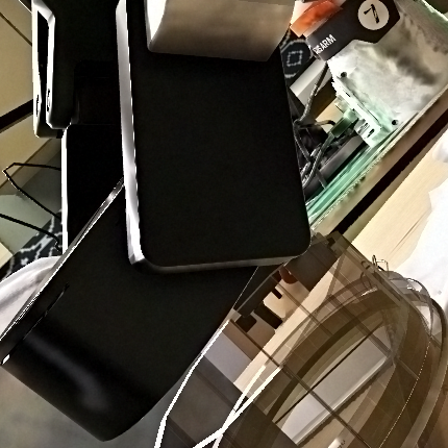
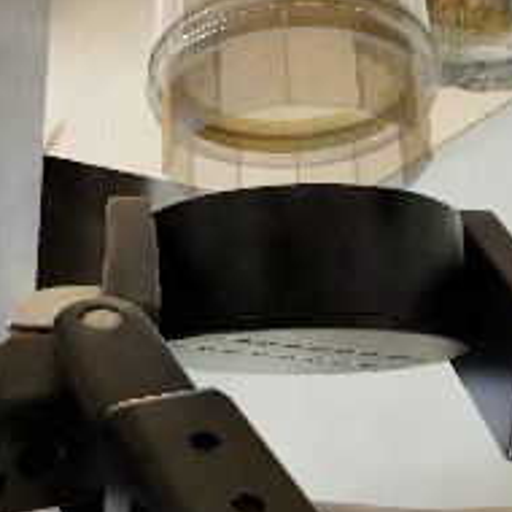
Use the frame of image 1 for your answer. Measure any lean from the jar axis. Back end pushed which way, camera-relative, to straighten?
Away from the camera.
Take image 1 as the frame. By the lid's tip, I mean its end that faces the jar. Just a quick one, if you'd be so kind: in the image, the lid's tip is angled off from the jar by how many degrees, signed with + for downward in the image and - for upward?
-7°
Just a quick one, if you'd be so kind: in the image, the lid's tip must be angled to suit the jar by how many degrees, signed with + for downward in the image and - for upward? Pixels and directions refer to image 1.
+7°
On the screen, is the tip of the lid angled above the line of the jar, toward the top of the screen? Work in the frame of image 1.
Yes
